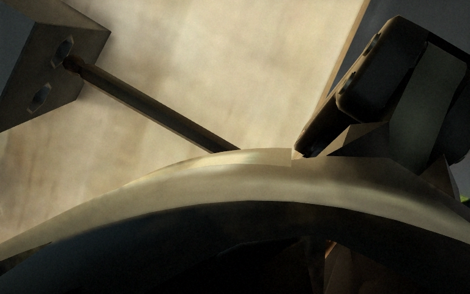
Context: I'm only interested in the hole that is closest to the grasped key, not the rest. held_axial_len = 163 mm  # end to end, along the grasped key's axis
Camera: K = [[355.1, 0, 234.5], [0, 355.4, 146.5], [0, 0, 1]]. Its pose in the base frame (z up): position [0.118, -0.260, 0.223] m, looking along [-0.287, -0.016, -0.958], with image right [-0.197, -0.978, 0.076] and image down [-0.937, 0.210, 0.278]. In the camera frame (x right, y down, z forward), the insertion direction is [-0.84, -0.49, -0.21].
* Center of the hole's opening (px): x=62, y=51
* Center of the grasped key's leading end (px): x=66, y=60
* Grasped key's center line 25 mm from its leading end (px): x=117, y=90
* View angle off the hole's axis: 73°
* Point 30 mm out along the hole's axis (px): x=126, y=89
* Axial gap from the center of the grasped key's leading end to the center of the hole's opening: 2.0 mm
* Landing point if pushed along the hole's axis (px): x=61, y=58
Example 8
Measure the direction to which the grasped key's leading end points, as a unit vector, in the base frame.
[0.68, 0.73, -0.06]
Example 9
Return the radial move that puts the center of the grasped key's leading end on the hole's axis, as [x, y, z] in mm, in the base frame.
[2.3, -2.2, 2.6]
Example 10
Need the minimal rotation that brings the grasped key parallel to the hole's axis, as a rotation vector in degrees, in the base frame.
[3, -3, -1]
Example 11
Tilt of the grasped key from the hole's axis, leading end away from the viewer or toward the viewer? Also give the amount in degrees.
4° away
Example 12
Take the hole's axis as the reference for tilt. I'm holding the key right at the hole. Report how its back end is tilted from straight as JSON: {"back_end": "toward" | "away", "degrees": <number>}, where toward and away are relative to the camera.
{"back_end": "toward", "degrees": 4}
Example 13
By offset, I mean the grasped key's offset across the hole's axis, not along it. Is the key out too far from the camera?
Yes
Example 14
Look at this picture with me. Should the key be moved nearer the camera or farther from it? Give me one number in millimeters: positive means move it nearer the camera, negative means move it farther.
+3.2 mm
